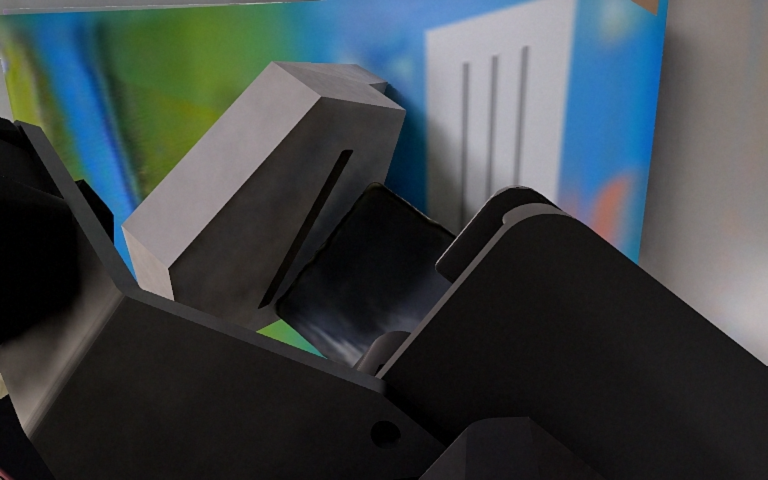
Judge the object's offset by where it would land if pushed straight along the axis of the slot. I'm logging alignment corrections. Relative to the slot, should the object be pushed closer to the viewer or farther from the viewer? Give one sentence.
It should be pushed closer to the viewer.
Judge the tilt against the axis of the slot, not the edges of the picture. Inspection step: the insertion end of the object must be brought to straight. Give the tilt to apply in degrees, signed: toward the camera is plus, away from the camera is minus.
-21°
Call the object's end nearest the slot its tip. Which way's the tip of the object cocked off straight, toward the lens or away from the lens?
Toward
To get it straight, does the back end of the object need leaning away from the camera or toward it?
Toward the camera
